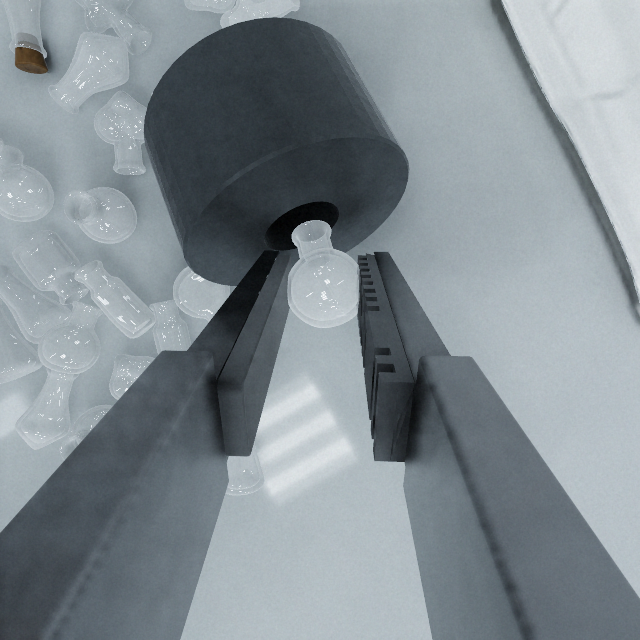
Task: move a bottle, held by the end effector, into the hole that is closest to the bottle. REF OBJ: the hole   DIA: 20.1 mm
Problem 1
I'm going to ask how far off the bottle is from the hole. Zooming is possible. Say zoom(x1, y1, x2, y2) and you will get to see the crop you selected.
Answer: zoom(240, 100, 460, 320)
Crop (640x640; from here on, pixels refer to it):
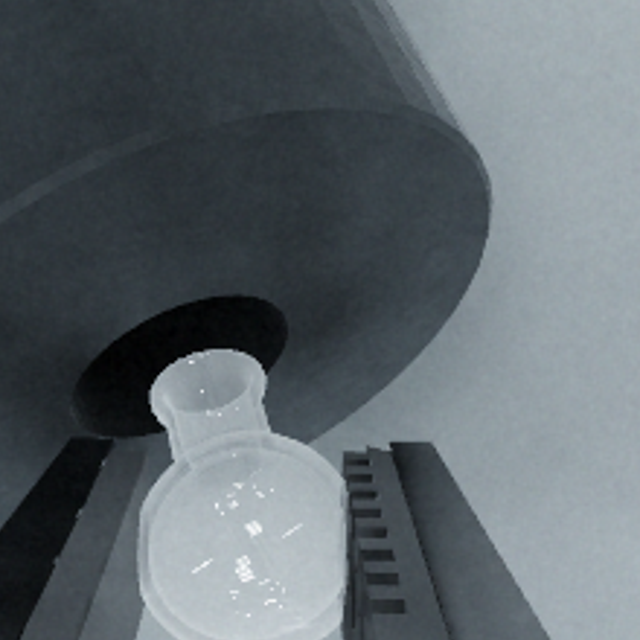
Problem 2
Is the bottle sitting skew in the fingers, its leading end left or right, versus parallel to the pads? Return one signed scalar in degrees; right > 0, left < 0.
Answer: -15
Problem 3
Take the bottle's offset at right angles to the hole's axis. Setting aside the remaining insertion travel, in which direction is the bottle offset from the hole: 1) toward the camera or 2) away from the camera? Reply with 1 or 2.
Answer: 1
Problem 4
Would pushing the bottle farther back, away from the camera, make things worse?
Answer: No
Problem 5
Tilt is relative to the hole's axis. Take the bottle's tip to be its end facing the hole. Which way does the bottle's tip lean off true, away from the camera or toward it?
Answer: Away
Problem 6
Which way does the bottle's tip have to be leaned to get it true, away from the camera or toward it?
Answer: Toward
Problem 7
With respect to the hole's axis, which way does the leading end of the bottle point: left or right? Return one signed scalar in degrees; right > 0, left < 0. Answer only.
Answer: 9
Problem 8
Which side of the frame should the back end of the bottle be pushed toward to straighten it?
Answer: Right
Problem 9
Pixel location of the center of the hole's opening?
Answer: [181, 371]
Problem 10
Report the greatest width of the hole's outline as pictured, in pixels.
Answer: 234
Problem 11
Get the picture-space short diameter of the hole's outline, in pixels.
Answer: 112
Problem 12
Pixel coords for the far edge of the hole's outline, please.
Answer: [203, 417]
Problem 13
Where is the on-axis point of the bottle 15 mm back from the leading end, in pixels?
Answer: [246, 538]
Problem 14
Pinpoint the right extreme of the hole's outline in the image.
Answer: [288, 320]
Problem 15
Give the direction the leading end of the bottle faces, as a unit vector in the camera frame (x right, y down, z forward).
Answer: [-0.23, -0.91, 0.35]
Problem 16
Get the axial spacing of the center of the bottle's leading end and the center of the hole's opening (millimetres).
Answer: 3
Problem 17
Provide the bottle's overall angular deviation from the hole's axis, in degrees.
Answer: 11
